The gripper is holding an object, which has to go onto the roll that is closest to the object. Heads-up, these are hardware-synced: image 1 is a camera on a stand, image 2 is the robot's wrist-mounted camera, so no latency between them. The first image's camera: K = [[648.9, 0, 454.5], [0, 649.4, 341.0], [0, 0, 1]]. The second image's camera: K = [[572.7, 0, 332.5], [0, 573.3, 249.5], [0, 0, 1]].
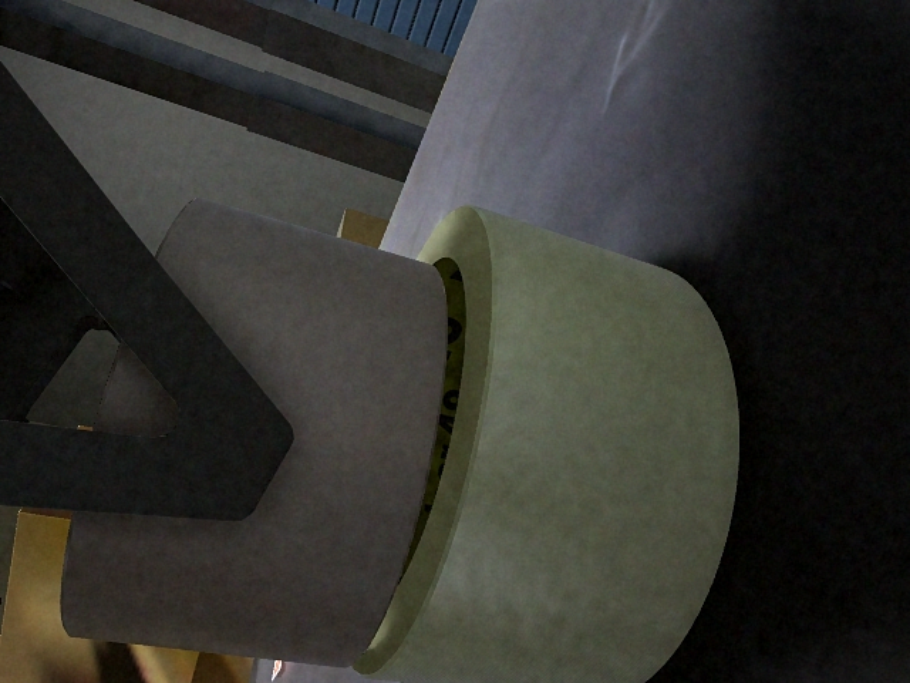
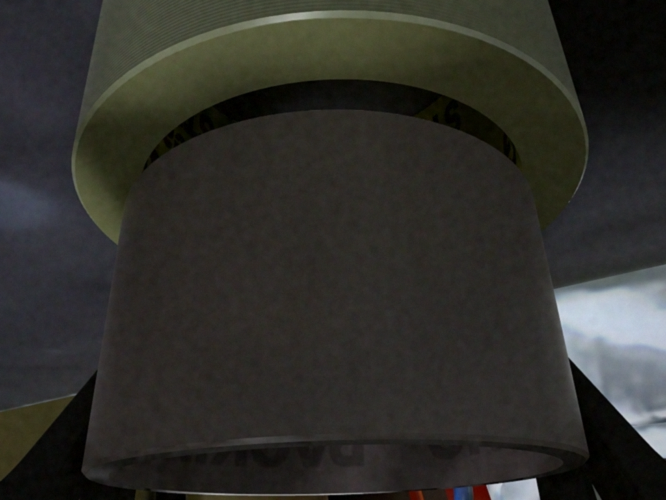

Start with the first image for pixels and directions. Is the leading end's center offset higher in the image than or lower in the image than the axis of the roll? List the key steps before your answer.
Leading end at (380, 452), roll at (399, 424)
Gap along the axis ≈ 2.7 mm
Pushed straight on, it lands at (392, 455)
Its miss has a component of 31.3 px toward the bottom of the picture
Scale that way ≈ 4.61 px/mm
Offset = 31.3 / 4.61 = 6.8 mm
Final answer: lower
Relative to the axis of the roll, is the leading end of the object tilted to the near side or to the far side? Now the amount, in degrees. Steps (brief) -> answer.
If it were straight, the object would be seen about 78° from end-on
It's seen about 79° from end-on
Its tail end leans 79 - 78 = 1° to the far side, so its leading end points to the near side
Final answer: near side, 1°
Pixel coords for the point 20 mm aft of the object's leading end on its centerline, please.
(288, 433)
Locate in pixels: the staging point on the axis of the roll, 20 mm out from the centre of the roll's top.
(309, 404)
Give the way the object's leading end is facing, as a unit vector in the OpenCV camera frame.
[0.93, 0.24, 0.27]
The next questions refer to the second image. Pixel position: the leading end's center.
(329, 238)
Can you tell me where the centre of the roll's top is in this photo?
(332, 211)
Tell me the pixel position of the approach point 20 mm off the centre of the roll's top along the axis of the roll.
(336, 301)
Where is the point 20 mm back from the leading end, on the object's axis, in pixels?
(332, 327)
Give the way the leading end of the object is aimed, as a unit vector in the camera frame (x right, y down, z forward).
[-0.03, -0.89, 0.45]
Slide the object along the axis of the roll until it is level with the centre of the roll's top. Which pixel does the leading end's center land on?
(329, 227)
